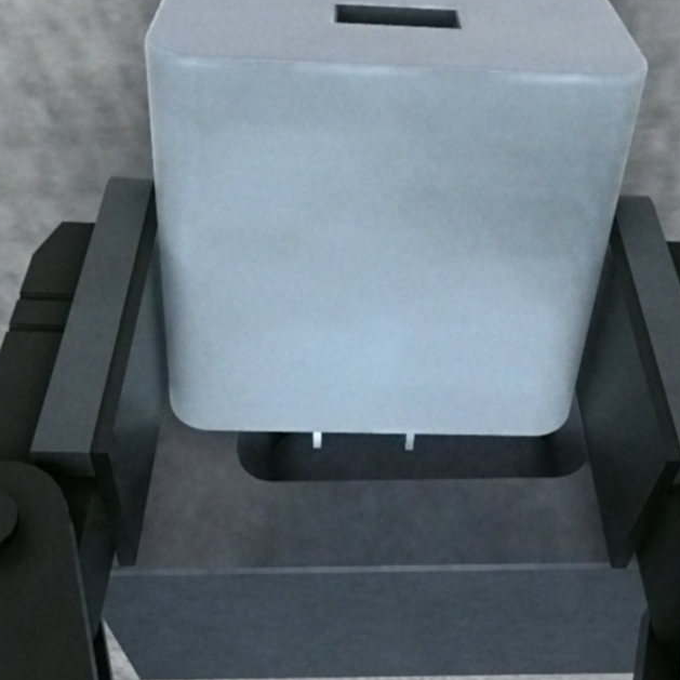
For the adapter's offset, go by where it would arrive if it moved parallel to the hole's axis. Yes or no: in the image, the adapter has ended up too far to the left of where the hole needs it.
Yes

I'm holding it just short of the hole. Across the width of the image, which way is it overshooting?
To the left.

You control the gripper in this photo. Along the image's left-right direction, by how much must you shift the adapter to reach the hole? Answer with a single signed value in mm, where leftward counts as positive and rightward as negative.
-7.6 mm

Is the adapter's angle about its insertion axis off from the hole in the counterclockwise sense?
Yes.

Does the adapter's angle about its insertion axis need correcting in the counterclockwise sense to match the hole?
No.

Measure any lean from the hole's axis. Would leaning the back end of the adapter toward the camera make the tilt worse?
No

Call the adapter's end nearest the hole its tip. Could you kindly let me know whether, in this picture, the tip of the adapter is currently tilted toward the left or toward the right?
The tip is tilted toward the left.

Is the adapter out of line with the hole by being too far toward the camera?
Yes
